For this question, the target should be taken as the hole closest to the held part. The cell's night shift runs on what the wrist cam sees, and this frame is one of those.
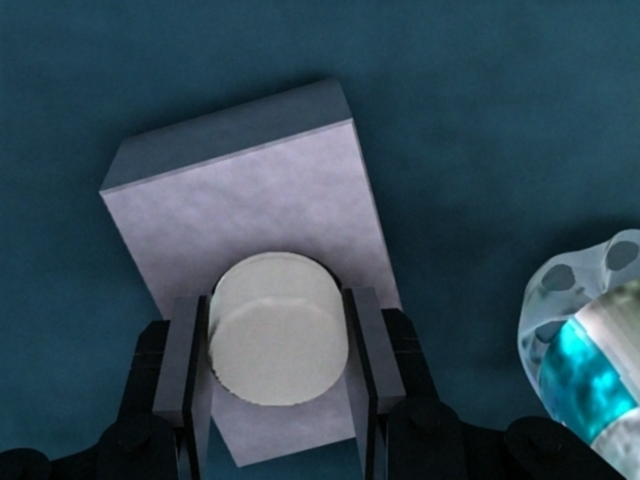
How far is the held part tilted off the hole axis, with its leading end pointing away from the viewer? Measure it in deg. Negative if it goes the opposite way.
0.2
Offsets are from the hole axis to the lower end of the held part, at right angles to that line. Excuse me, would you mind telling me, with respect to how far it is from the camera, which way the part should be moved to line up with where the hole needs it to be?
Farther from the camera
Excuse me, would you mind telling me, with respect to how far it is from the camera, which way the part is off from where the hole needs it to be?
Too near the camera
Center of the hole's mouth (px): (278, 310)
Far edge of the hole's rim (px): (281, 364)
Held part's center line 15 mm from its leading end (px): (278, 345)
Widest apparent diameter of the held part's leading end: 127 px
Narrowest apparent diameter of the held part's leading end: 103 px
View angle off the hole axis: 36.3°
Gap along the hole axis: 0.6 mm
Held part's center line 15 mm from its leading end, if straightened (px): (278, 345)
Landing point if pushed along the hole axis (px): (276, 303)
